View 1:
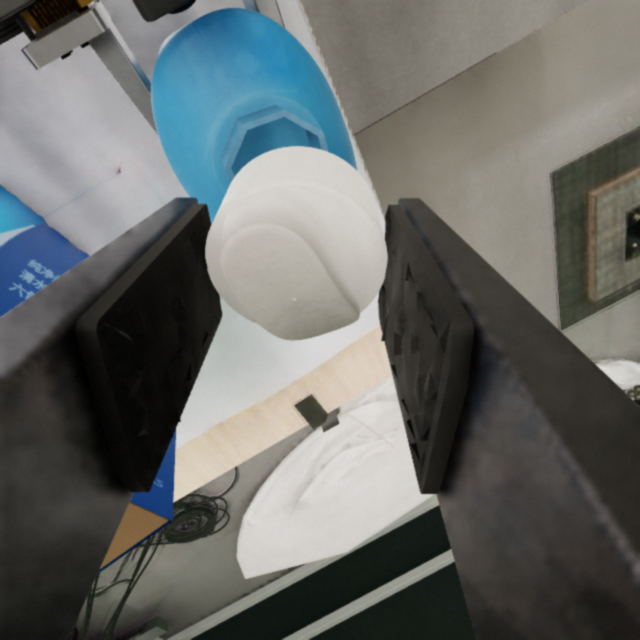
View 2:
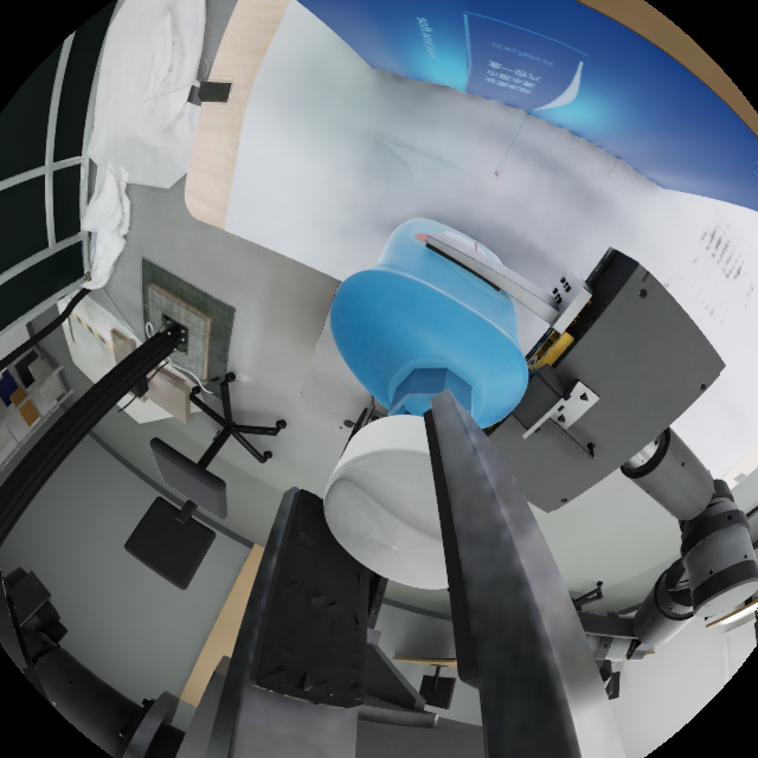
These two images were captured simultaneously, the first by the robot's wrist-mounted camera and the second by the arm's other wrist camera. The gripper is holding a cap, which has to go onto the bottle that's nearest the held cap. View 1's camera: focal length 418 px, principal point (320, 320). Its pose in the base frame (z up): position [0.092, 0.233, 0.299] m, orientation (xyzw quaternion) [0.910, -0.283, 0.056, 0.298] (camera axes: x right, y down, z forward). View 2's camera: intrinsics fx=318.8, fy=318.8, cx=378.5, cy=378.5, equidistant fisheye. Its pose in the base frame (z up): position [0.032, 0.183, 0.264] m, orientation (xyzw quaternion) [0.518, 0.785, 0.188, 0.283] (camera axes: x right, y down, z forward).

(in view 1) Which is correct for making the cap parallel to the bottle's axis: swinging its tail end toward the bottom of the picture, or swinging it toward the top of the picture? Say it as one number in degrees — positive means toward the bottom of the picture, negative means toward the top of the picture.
-10
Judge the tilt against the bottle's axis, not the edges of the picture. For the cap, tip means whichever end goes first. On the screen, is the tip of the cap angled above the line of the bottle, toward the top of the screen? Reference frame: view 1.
Yes
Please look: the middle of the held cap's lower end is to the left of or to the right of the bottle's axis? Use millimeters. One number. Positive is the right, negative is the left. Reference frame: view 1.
-0.7
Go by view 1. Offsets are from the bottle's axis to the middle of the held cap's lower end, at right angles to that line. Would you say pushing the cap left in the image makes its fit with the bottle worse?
Yes
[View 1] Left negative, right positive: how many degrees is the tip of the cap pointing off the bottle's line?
16°
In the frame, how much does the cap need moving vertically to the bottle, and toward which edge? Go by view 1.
5.8 mm, toward the top edge
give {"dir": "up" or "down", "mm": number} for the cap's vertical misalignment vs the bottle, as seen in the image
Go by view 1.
{"dir": "down", "mm": 5.8}
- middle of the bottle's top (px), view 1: (281, 170)
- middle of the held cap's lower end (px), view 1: (300, 224)
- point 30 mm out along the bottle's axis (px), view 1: (312, 206)
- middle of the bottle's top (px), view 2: (430, 425)
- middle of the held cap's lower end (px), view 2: (406, 472)
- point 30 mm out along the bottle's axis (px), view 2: (412, 511)
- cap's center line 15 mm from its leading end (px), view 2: (400, 514)
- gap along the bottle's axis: 22.3 mm
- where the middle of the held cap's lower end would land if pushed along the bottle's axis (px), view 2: (420, 412)
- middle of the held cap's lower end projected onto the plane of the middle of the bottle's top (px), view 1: (279, 195)
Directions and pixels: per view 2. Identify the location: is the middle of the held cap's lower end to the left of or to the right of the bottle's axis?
left
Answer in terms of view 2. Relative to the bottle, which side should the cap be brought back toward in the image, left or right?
Right
